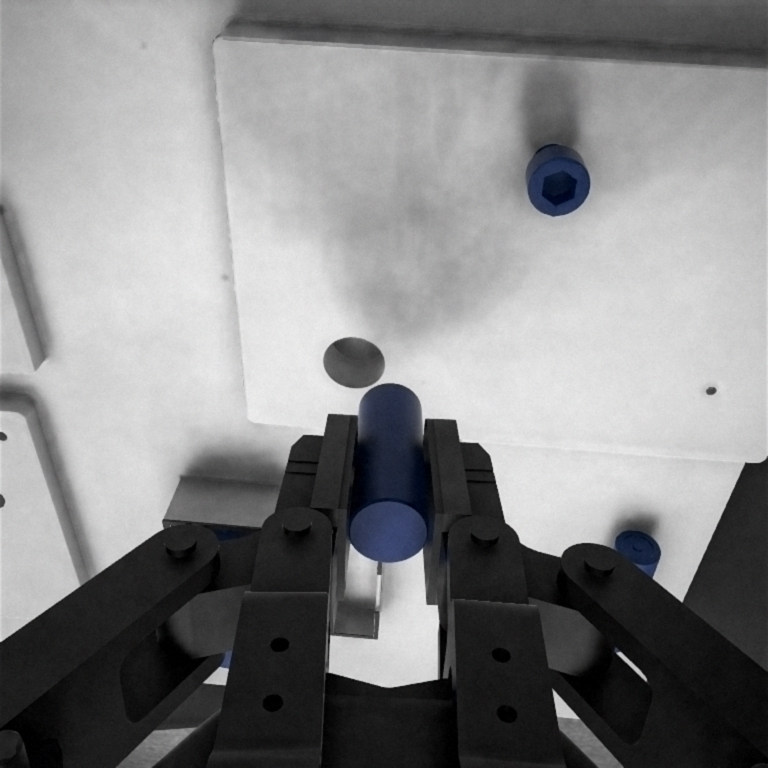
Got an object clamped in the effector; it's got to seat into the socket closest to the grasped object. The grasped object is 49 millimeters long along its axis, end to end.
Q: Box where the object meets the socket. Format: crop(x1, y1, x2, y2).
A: crop(240, 250, 620, 630)
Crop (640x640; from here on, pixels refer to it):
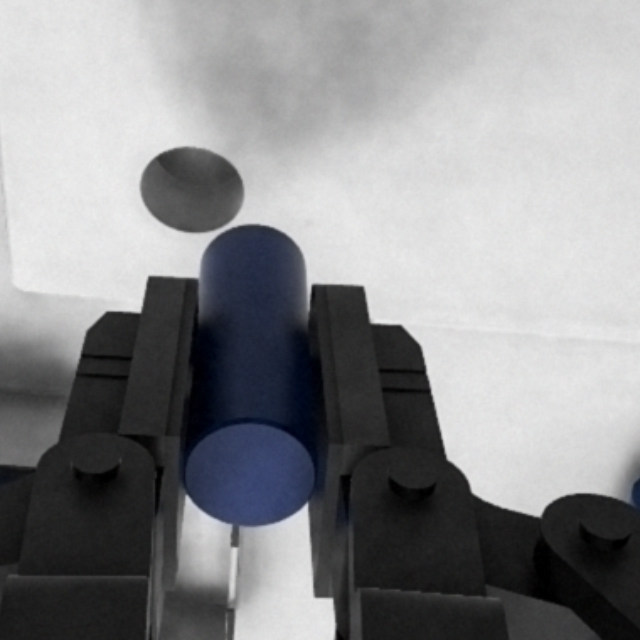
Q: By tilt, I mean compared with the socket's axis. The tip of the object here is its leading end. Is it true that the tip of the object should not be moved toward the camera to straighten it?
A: No
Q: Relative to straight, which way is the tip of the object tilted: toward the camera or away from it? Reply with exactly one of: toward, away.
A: away
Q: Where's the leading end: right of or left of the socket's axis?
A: Right
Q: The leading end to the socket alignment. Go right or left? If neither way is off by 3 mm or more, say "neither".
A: Left
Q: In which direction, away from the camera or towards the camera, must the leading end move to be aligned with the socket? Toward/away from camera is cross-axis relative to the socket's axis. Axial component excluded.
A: Towards
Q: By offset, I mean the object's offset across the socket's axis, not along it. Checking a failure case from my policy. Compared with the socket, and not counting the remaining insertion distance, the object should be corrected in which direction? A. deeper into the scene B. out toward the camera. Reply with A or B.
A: B
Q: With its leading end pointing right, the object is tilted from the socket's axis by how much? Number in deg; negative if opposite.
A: -2
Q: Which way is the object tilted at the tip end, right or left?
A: Left
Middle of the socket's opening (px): (192, 191)
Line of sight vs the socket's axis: 36 degrees
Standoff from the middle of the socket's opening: 16.4 mm
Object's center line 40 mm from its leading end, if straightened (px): (230, 467)
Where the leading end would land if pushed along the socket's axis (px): (260, 207)
